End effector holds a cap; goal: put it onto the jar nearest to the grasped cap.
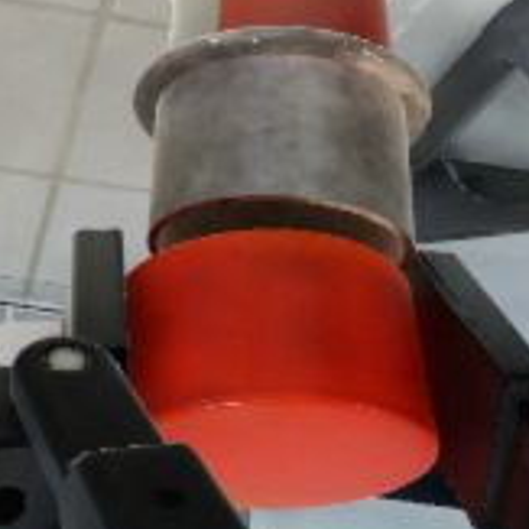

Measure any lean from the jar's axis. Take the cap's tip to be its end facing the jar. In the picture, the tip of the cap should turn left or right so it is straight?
right
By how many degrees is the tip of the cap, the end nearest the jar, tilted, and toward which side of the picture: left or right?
5° to the left
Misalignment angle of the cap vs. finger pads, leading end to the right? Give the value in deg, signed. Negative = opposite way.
-1
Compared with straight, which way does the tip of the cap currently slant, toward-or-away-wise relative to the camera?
Away from the camera
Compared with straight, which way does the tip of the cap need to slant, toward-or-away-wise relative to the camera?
Toward the camera
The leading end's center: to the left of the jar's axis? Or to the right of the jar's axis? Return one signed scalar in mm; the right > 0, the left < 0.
-2.5
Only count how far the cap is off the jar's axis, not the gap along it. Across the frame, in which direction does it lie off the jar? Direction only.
left
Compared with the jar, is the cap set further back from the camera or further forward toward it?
Further back
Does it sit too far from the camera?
Yes.
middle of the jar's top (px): x=277, y=251
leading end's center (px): x=259, y=300
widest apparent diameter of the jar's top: 268 px
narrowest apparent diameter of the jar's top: 102 px
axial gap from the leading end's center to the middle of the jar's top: 4.7 mm
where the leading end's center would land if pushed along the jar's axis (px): x=260, y=270
